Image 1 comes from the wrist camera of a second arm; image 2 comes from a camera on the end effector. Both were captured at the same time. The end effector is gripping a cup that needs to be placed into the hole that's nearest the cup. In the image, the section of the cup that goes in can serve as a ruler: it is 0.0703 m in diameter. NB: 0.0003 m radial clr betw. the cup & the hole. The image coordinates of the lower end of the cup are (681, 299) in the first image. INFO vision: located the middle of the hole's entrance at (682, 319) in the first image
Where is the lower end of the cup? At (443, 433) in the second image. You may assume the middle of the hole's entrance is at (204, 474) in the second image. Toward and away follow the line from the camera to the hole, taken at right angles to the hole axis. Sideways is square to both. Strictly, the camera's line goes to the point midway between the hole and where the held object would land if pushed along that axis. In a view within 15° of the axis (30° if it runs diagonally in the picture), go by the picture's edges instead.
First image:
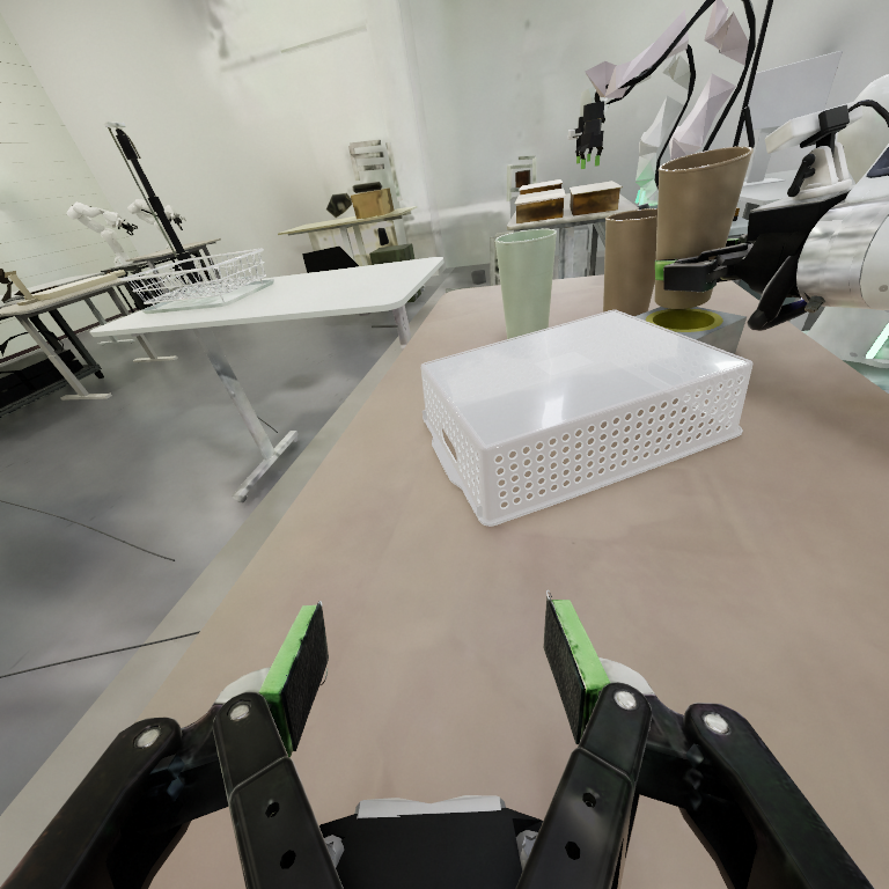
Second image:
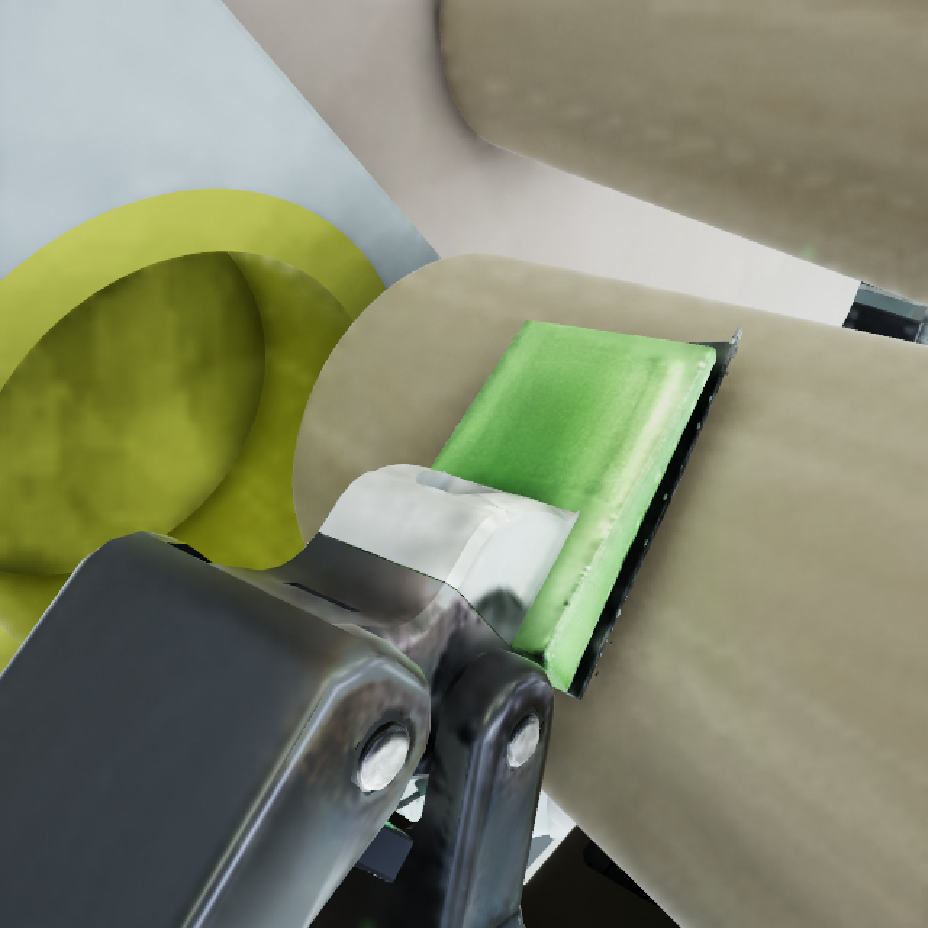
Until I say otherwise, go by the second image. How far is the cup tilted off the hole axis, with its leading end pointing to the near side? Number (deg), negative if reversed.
-6

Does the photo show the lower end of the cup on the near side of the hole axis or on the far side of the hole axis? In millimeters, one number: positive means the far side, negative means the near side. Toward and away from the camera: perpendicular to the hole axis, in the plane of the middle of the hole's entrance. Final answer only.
30.7
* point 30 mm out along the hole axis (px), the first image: (688, 296)
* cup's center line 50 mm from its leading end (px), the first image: (687, 261)
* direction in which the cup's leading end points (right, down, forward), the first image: [0.24, 0.74, 0.63]
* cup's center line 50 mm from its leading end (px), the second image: (671, 555)
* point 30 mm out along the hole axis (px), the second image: (326, 563)
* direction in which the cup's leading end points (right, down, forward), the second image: [-0.67, -0.37, 0.64]
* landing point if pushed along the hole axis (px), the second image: (393, 406)
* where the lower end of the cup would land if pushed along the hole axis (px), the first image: (679, 309)
